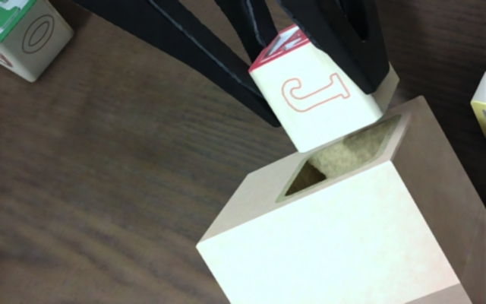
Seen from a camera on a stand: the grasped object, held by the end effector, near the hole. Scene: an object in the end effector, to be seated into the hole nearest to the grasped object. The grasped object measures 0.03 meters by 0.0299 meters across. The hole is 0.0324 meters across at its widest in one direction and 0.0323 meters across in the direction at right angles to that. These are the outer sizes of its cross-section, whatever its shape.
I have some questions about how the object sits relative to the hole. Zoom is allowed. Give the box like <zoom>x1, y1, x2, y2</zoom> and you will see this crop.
<zoom>216, 0, 486, 270</zoom>
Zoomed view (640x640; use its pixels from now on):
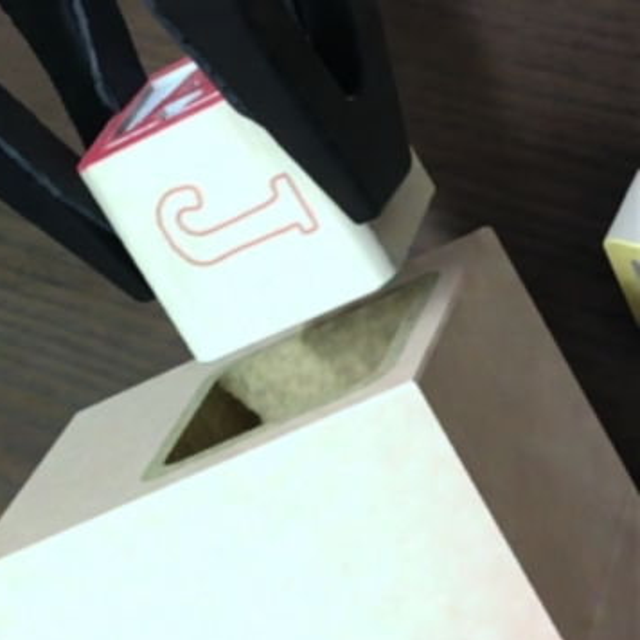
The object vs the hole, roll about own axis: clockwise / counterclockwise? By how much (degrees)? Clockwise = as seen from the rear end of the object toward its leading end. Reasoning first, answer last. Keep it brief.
Across its leading end, its midline runs from (223,318) to (418,231)
Matched to the hole, that would run from (222,320) to (419,229)
So it's rolled about 2° clockwise
So: 2° clockwise
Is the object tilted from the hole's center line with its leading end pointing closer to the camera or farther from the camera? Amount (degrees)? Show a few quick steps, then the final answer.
Leading end at (319,275)
30 mm back along its center line: (200,80)
If it were straight, that would be at (204,75)
The difference has a component of 2.3 px closer to the camera
At about 1.12 px/mm, that's 2.3 / 1.12 = 2.1 mm
Its rear end leans asin(2.1 / 30) = 4° that way, so its leading end points farther from the camera
So: 4° farther
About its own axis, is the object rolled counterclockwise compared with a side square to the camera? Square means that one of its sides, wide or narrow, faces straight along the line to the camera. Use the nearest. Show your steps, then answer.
Across its leading end, its midline runs from (223,318) to (418,231)
Square to the camera, that would run from (220,336) to (419,214)
So it's rolled about 24° clockwise
So: no
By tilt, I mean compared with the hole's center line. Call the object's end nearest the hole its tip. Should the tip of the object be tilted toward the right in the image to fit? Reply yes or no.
no
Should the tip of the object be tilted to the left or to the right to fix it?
The tip should be tilted to the left.
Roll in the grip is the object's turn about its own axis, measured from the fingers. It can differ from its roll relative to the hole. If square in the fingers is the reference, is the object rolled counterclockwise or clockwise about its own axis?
counterclockwise
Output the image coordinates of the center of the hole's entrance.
(293,374)
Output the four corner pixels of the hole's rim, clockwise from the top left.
(220,371), (423,280), (374,376), (157,471)
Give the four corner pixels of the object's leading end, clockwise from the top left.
(250,268), (440,182), (395,284), (194,371)
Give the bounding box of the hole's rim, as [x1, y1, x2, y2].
[157, 280, 423, 471]
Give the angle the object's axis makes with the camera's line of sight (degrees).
73
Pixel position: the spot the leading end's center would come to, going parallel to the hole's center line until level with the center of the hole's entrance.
(355,339)
